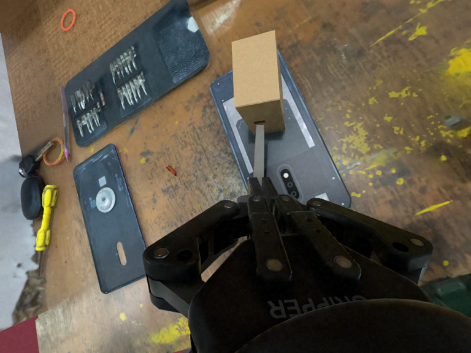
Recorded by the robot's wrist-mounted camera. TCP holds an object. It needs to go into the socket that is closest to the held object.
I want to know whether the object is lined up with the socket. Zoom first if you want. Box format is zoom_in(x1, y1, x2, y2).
zoom_in(220, 100, 320, 200)
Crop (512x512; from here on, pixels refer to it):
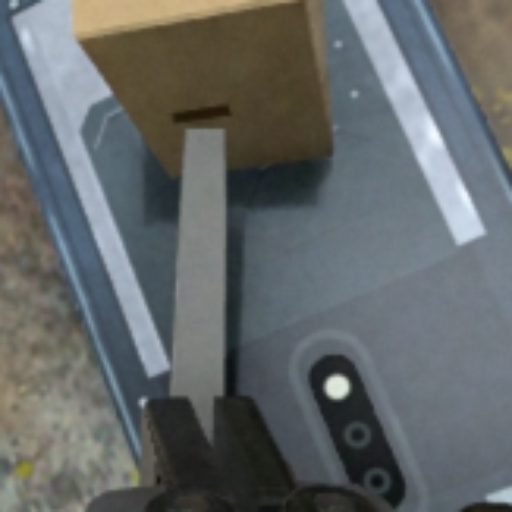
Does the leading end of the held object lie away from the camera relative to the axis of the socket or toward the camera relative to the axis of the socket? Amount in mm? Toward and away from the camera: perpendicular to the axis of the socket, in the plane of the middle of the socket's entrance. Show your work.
Leading end at (204, 128), socket at (200, 114)
Gap along the axis ≈ 4.9 mm
Pushed straight in, it lands at (202, 98)
Its miss has a component of 15.8 px toward the camera
Scale that way ≈ 2.49 px/mm
Offset = 15.8 / 2.49 = 6.3 mm
Answer: 6.3 mm toward
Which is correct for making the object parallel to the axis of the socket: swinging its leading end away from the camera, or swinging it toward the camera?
Away
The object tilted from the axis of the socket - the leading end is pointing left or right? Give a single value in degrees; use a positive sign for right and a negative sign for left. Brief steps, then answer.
Leading end at (204, 128)
30 mm back along its center line: (199, 324)
If it were straight, that would be at (216, 323)
The difference has a component of 17.2 px left
At about 6.58 px/mm, that's 17.2 / 6.58 = 2.6 mm
Its rear end leans asin(2.6 / 30) = 5° that way, so its leading end points right
Answer: 5
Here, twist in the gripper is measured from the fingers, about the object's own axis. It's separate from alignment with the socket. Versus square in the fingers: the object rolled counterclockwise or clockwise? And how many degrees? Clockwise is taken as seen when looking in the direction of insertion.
Unclear from this view: probably between 13 degrees clockwise and 17 degrees counterclockwise. A closer look or another angle would help.
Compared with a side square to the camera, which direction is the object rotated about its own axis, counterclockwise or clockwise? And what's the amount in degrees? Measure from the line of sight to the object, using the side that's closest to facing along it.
Unclear from this view: somewhere between 25 degrees clockwise and 6 degrees counterclockwise. A closer look or another angle would help.
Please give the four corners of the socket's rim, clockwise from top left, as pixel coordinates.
(167, 113), (227, 104), (232, 115), (173, 124)
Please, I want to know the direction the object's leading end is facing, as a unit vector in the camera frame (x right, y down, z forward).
[0.00, -0.97, -0.23]
